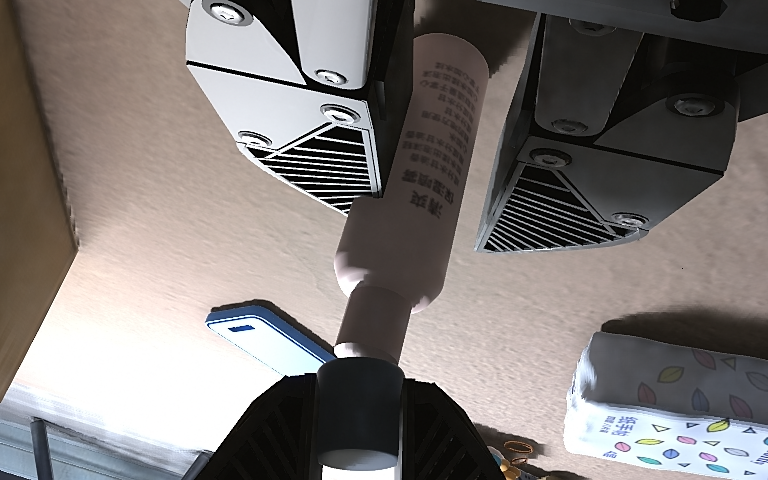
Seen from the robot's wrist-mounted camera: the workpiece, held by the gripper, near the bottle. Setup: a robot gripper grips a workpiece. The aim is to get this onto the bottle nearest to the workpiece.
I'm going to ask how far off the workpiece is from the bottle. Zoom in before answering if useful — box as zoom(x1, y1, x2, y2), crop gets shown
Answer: zoom(250, 260, 470, 480)
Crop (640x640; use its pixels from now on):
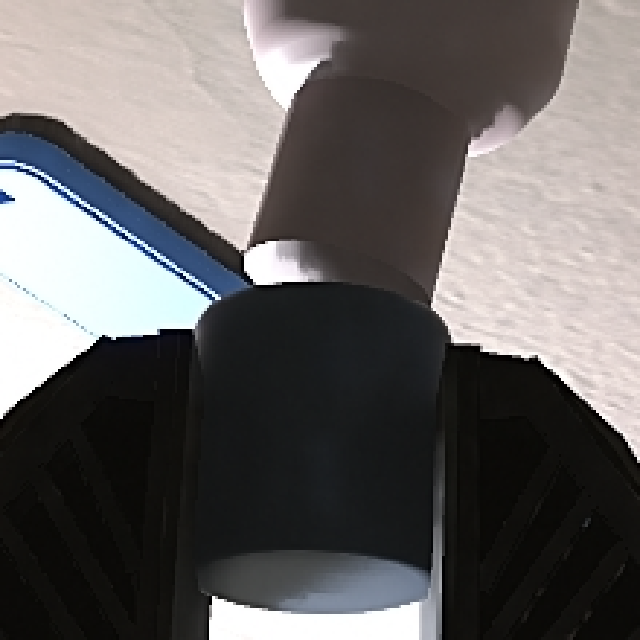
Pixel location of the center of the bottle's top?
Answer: (336, 285)
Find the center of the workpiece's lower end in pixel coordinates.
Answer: (323, 325)
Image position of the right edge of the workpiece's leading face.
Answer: (452, 334)
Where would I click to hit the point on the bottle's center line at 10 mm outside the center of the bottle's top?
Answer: (294, 444)
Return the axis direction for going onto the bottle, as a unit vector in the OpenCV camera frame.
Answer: [0.23, -0.82, 0.52]
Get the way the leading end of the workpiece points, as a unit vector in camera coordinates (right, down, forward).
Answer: [0.03, -0.85, 0.53]
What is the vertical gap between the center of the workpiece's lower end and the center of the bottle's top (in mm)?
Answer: 2.8 mm
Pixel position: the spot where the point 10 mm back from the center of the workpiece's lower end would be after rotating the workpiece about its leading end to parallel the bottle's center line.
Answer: (280, 488)
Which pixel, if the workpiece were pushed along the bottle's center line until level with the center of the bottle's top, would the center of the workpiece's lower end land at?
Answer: (335, 281)
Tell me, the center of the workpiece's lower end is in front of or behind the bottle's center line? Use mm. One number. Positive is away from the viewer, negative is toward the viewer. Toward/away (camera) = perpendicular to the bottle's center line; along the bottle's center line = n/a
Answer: -0.5
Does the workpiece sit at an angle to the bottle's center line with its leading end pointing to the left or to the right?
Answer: left
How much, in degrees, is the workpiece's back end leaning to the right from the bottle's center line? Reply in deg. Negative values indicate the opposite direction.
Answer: 12
